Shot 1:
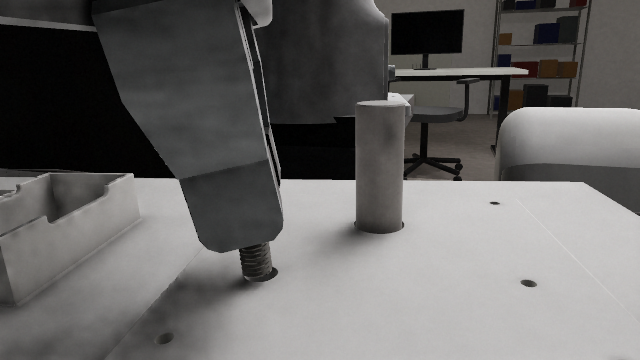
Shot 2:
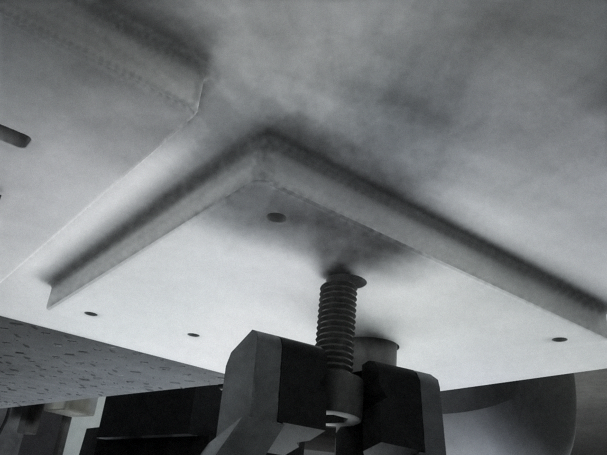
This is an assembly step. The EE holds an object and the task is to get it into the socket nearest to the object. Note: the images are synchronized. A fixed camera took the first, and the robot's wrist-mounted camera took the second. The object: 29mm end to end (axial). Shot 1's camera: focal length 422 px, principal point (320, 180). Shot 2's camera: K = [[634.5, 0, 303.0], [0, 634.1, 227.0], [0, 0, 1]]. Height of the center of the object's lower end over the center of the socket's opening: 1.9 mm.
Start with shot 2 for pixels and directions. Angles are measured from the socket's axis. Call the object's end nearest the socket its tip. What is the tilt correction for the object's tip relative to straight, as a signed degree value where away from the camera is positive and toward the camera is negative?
-4°
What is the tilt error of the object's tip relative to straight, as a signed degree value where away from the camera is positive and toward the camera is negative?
+4°
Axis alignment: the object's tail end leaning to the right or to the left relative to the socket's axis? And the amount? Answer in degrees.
0°
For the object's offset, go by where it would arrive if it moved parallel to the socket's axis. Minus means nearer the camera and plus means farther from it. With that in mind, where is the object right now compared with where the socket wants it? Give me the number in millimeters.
-2 mm
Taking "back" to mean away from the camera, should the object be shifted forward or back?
back
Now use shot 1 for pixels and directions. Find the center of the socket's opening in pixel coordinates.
(261, 273)
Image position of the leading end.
(257, 270)
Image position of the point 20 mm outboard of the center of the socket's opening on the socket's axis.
(256, 204)
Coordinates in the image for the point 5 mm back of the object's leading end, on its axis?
(255, 254)
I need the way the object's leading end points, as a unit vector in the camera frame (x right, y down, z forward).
[0.08, 0.95, 0.31]
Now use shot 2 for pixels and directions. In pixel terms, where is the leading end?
(338, 286)
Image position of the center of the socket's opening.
(346, 281)
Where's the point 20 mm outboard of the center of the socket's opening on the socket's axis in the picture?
(340, 371)
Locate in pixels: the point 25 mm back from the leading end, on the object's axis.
(330, 401)
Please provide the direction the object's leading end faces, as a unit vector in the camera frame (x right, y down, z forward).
[0.09, -0.86, 0.50]
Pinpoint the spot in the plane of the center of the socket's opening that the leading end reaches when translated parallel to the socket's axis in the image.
(339, 278)
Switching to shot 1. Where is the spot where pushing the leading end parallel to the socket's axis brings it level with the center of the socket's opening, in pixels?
(258, 277)
